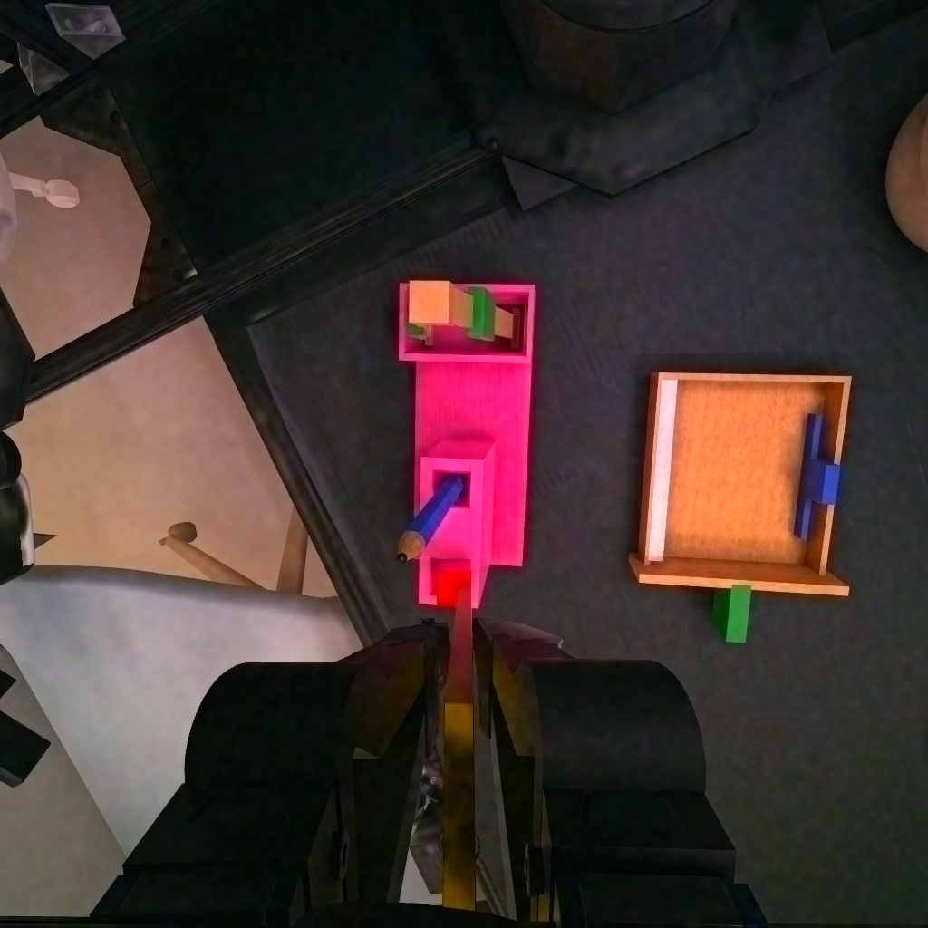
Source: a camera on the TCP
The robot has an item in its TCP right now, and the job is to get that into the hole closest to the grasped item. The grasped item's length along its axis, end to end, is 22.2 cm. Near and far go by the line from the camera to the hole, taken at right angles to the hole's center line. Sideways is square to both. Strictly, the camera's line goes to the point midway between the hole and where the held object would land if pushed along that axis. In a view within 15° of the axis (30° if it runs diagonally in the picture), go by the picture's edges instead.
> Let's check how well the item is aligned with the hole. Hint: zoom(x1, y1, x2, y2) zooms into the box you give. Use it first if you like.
zoom(400, 530, 510, 640)
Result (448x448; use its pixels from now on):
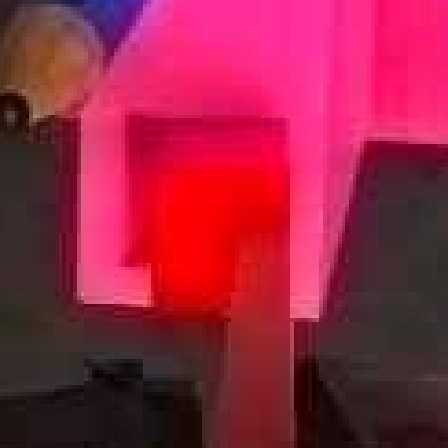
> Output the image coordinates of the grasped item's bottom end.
(233, 176)
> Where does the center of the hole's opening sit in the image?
(200, 193)
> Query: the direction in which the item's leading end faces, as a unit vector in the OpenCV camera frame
[0.01, 0.08, 1.00]
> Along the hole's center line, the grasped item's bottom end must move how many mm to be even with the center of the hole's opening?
5.6 mm
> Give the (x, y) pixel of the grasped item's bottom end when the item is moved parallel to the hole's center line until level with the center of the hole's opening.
(238, 161)
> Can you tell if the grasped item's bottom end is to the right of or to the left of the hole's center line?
Right
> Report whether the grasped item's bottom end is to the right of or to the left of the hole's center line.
Right
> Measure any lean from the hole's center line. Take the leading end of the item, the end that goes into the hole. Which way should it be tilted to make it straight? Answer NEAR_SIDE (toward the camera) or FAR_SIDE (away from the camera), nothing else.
NEAR_SIDE
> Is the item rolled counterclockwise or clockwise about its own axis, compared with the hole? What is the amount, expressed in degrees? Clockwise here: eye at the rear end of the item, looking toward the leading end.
Counterclockwise, 3 degrees
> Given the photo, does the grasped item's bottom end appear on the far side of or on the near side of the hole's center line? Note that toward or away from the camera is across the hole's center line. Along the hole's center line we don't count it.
Near side
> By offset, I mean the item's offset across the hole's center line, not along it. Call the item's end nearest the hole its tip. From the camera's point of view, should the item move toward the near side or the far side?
Toward the far side.
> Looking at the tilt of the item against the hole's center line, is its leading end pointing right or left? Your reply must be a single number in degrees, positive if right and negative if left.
-1
